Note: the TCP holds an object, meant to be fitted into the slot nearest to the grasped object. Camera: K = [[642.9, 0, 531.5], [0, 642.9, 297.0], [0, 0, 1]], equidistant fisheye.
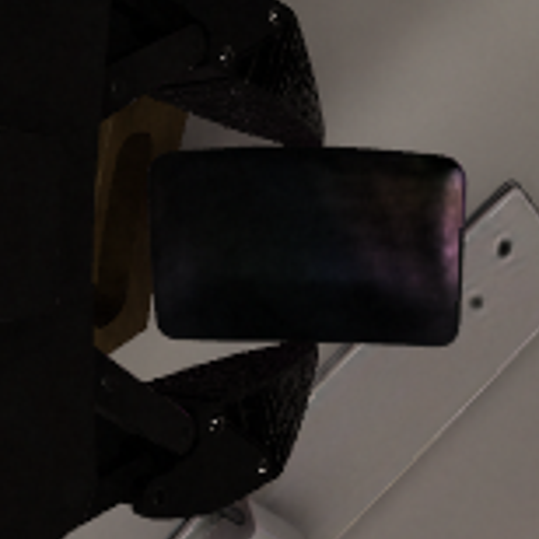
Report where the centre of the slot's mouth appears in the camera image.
(120, 230)

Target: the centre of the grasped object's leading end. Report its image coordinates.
(152, 242)

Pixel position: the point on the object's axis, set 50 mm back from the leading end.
(294, 245)

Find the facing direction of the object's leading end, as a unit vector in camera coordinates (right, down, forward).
[-0.99, -0.03, -0.17]

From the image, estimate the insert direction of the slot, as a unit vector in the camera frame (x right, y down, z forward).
[-0.95, -0.27, -0.18]

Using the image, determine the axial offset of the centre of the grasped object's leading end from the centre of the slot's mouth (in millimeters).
13.3 mm

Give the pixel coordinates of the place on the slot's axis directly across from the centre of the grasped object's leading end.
(153, 240)

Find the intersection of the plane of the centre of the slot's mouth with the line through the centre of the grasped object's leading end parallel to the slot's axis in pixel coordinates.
(120, 233)

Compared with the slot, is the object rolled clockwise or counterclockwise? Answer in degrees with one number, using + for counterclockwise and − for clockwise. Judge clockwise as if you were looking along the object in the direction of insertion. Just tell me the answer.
0

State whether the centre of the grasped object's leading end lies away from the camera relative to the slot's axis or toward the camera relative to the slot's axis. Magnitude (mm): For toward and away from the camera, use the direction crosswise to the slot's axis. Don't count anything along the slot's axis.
Can't tell exactly from this view: somewhere between 6.0 mm toward and 6.0 mm away. I'd look again from closer, or from another side.

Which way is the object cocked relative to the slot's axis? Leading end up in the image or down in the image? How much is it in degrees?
Down, 14°

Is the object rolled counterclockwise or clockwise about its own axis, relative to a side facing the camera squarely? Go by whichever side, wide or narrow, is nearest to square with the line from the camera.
Counterclockwise
